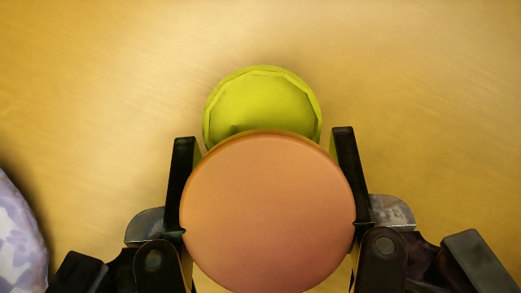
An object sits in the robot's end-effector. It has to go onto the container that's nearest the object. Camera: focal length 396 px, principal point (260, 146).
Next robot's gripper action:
Swing the object's back end 4.8° right and 2.4° to the far side, pivoting on its leading end. Shift the object 4 mm right and 18 mm to the near side. Then push it straight on.
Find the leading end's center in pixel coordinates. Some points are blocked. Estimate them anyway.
(267, 209)
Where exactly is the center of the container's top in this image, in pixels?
(263, 130)
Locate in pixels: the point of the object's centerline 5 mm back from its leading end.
(267, 215)
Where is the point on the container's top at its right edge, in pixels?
(321, 117)
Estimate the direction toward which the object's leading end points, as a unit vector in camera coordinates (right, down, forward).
[0.04, -0.22, 0.97]
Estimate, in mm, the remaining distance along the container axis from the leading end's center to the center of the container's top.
Can't tell exactly from nearly end-on: roughly 23 to 39 mm. A look from the side would help.
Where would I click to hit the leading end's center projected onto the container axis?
(269, 151)
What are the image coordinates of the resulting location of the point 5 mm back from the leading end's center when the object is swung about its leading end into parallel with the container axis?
(268, 215)
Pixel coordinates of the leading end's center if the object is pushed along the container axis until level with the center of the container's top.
(261, 176)
